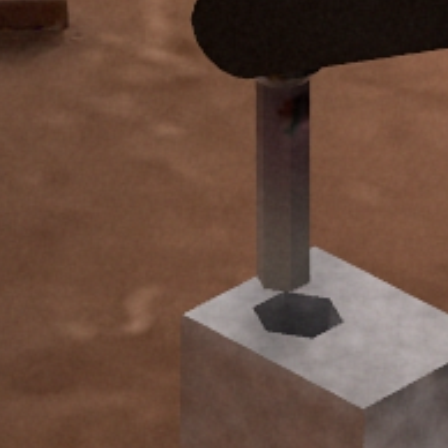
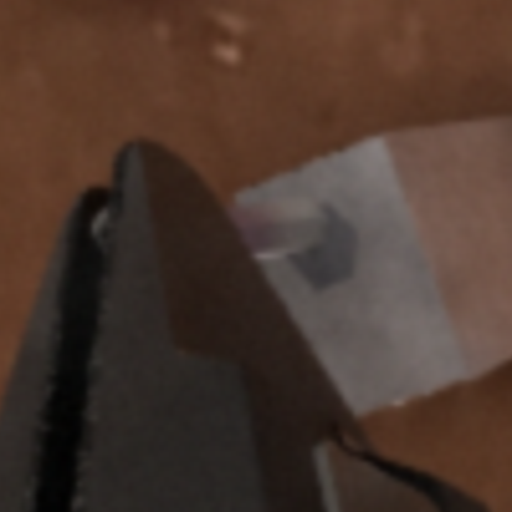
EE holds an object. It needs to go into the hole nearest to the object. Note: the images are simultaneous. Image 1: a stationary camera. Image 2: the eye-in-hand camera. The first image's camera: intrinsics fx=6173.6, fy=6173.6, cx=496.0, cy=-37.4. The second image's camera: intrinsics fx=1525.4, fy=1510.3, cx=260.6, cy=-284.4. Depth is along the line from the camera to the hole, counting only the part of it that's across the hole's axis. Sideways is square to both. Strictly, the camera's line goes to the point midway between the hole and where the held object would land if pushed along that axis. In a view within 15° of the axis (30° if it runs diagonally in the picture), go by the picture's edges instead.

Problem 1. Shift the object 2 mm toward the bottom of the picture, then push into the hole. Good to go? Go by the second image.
No. Swing the object's back end 2° toward the bottom of the picture, pivoting on its leading end. Then make that move, and push it straight in.
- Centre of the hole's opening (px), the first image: (298, 314)
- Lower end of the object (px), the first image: (283, 279)
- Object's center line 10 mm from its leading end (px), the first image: (282, 173)
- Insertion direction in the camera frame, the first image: [-0.03, 0.88, 0.47]
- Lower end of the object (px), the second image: (303, 224)
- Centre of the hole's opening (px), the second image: (321, 245)
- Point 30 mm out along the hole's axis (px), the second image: (138, 294)
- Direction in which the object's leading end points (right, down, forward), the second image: [0.47, 0.23, 0.85]
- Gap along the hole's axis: 2 mm
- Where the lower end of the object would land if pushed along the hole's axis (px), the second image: (316, 221)
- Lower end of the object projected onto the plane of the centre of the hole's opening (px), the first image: (283, 304)
